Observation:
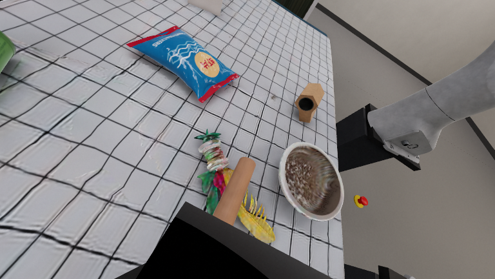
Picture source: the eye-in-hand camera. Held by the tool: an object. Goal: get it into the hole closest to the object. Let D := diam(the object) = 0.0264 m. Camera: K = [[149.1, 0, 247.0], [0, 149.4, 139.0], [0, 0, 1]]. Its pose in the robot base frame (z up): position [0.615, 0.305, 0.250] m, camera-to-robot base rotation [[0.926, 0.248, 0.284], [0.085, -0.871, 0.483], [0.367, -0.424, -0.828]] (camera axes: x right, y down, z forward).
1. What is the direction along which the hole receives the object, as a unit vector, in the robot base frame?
[0.49, 0.87, 0.00]
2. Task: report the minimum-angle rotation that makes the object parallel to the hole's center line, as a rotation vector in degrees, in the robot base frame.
[5, -3, -10]
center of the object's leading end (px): (247, 162)
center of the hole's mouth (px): (305, 104)
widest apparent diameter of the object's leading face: 18 px
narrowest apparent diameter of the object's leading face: 9 px
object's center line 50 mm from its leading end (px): (234, 193)
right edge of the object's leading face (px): (255, 166)
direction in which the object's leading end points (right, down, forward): [0.34, -0.69, 0.63]
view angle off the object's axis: 58°
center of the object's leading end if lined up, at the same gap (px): (262, 176)
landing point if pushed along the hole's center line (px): (296, 94)
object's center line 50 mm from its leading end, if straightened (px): (227, 189)
